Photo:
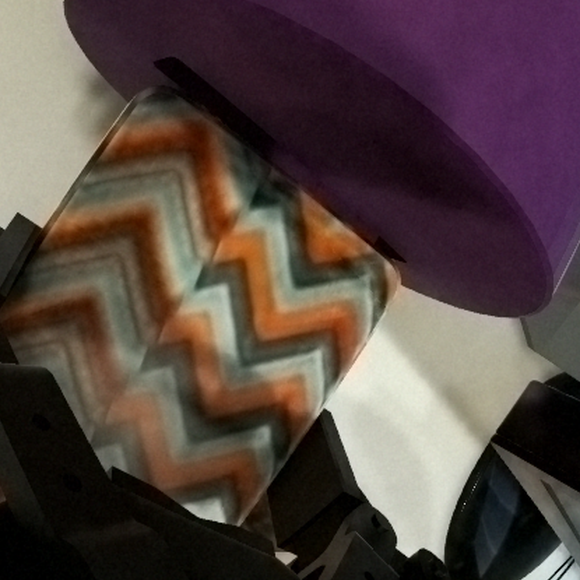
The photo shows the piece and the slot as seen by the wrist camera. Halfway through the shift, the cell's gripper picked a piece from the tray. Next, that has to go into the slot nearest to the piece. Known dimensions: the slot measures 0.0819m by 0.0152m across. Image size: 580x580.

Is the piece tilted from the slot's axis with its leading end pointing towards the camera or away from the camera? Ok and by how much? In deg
0 degrees

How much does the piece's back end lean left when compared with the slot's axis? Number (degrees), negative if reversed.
+1

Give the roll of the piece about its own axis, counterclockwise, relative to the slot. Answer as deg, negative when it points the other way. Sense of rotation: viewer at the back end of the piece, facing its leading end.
+11
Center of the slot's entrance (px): x=293, y=169
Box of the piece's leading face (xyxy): [154, 77, 406, 269]
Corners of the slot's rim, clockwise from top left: x=149, y=62, x=174, y=55, x=409, y=264, x=373, y=252
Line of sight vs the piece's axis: 76 degrees
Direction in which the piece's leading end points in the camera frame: [0.56, -0.83, 0.00]
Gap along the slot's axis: 3 mm
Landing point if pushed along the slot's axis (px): x=291, y=170
